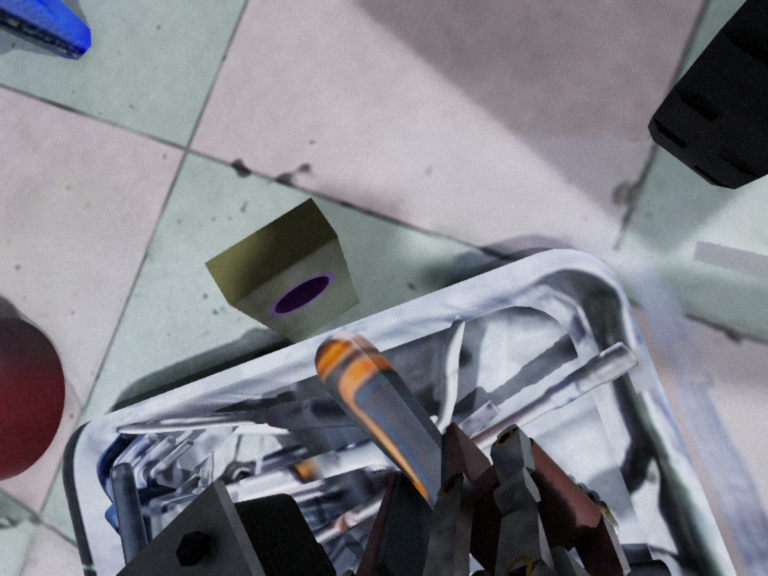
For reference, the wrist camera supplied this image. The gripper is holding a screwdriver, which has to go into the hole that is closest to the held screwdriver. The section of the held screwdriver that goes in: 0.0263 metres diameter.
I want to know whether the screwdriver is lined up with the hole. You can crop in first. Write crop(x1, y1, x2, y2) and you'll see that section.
crop(220, 210, 510, 500)
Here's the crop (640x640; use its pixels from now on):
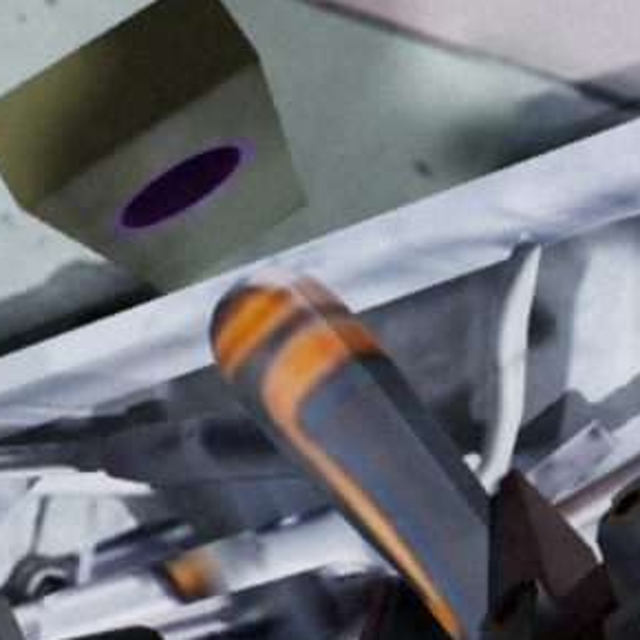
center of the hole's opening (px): (182, 187)
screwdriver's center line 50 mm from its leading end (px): (402, 483)
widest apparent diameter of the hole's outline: 139 px
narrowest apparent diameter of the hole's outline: 42 px
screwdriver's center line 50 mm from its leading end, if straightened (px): (378, 502)

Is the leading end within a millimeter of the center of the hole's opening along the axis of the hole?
no

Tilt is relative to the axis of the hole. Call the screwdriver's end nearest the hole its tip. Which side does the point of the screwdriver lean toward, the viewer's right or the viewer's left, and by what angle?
The viewer's left, 7°

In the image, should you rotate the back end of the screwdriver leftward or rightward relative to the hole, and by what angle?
Leftward, 7°

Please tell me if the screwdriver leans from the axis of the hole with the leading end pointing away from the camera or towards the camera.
away

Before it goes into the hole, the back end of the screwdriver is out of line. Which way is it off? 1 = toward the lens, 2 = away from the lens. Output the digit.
1
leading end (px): (238, 286)
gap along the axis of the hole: 24 mm
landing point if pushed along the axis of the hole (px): (175, 189)

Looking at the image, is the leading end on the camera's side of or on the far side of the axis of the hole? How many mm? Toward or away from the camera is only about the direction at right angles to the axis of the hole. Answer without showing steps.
camera's side, 1 mm
